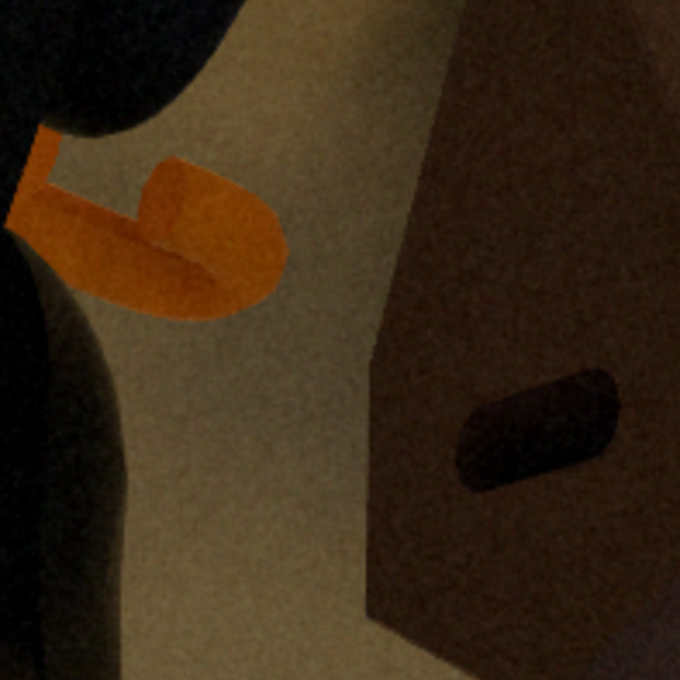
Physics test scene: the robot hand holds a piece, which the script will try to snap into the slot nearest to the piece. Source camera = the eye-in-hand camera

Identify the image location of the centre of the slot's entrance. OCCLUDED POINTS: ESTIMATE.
[534, 431]
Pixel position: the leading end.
[259, 283]
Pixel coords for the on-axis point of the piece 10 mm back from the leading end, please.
[155, 238]
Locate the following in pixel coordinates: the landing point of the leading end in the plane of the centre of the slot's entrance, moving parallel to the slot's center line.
[534, 394]
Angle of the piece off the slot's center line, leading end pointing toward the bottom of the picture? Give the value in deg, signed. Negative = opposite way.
1
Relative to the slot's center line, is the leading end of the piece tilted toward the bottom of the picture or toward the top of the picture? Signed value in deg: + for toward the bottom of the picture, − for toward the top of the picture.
1
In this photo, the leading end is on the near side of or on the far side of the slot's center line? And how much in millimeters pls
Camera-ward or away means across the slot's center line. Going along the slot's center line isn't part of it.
2 mm to the far side
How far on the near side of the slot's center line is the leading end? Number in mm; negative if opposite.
-2
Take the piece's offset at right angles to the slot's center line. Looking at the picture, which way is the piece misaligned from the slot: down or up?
Up
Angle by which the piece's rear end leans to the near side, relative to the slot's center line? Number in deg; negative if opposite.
1
